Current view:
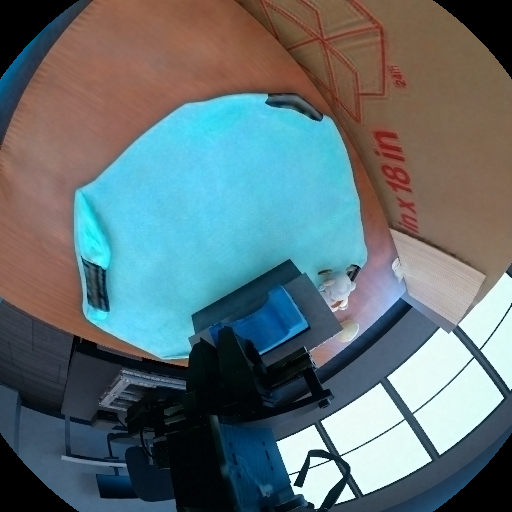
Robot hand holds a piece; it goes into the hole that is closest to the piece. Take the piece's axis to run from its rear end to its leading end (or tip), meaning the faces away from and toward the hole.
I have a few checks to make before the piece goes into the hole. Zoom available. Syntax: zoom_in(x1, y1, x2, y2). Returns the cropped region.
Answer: zoom_in(200, 240, 380, 420)
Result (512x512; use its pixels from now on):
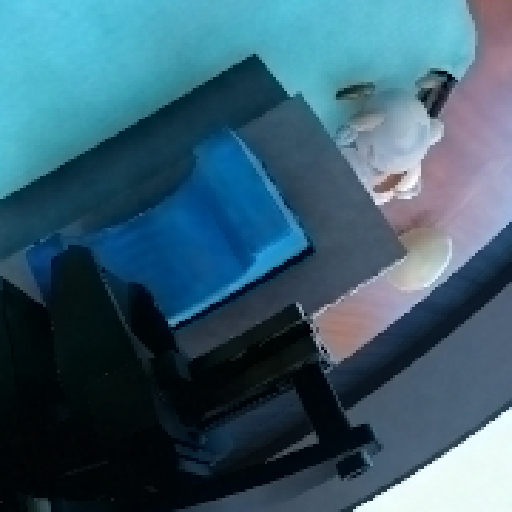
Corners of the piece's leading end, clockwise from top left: [78, 263], [255, 156], [311, 245], [120, 354]
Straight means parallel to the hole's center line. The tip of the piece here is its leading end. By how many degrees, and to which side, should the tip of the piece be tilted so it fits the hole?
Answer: 6° to the left
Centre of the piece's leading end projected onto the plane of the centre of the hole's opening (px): [191, 259]
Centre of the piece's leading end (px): [188, 257]
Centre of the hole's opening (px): [190, 259]
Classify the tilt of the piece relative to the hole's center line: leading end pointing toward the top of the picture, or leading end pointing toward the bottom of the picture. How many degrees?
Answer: 2 degrees up
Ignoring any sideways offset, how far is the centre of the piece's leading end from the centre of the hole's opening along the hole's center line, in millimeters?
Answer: Can't tell exactly when looking along the axis: probably 0 to 18 mm. A look from the side would settle it.
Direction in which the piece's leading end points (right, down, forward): [0.34, 0.42, 0.84]
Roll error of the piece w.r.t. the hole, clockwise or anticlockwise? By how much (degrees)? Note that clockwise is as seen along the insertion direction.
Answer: 0 degrees
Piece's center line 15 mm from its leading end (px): [169, 251]
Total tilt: 6 degrees
